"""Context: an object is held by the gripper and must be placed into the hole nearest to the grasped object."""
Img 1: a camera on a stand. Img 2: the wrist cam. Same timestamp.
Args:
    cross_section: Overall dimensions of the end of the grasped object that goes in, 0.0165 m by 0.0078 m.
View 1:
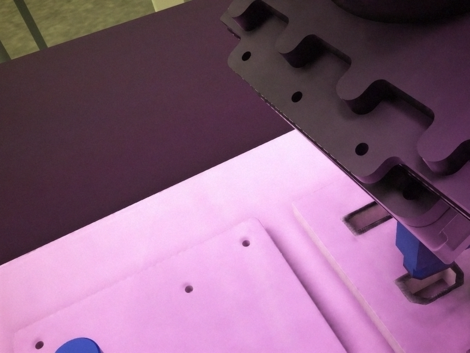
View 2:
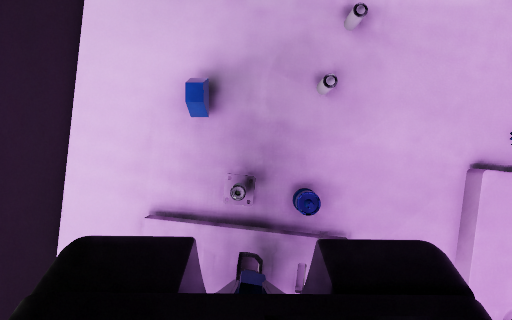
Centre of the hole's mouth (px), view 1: (432, 281)
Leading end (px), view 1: (430, 264)
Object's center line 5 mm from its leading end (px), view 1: (431, 256)
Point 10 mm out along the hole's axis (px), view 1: (434, 265)
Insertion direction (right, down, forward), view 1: [0.20, 0.69, 0.70]
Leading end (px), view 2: (249, 285)
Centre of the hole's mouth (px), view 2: (249, 273)
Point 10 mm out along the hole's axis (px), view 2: (249, 280)
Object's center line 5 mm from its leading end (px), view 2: (249, 289)
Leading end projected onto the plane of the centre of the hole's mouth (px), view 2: (249, 276)
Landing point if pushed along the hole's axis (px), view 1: (428, 284)
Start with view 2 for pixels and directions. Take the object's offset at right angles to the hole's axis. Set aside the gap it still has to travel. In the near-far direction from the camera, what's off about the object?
It's too far from the camera.
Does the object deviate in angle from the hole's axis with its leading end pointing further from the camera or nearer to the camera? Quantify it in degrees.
2° further
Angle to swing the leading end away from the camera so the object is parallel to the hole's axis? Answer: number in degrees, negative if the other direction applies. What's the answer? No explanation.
-2
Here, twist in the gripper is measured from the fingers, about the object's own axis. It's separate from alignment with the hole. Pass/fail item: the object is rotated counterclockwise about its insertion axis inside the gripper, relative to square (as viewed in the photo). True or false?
False
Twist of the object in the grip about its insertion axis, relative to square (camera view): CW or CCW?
CW
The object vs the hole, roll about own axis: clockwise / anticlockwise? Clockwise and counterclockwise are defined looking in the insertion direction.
Clockwise
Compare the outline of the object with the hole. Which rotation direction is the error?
Clockwise
